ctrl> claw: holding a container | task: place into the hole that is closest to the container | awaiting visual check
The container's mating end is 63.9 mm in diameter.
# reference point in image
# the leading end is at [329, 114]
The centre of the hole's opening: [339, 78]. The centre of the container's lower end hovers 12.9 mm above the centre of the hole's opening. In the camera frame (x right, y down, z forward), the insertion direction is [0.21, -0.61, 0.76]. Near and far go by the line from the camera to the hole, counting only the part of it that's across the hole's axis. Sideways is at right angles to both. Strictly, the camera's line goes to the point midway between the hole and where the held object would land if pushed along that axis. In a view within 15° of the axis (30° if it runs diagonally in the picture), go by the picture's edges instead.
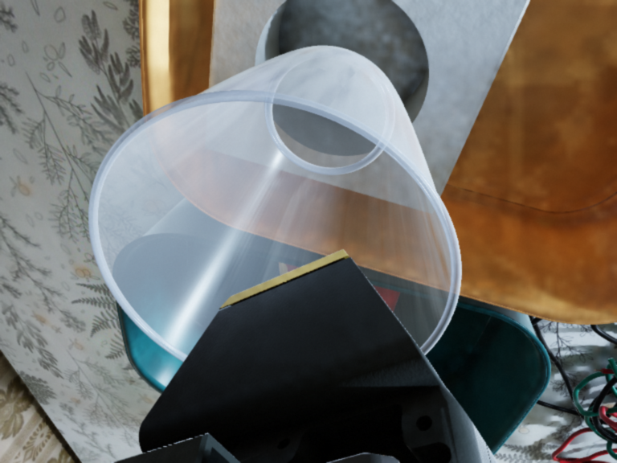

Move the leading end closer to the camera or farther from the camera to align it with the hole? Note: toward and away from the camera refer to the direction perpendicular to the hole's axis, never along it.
closer
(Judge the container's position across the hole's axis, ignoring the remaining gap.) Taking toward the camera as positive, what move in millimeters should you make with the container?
8.8 mm
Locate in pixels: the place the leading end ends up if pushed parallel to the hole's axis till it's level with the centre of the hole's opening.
[335, 100]
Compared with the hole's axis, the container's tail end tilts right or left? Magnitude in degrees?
right, 1 degree
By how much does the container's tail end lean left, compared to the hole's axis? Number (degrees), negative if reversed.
-1
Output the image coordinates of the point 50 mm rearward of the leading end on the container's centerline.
[304, 177]
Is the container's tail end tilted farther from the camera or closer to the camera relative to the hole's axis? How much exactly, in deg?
closer, 4 degrees
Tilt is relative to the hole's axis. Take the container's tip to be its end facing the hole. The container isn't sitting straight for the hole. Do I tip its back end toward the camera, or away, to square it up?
Away
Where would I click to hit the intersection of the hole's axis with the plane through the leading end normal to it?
[333, 92]
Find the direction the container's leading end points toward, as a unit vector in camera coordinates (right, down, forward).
[0.18, -0.56, 0.81]
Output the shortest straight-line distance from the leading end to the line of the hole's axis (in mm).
9.0 mm
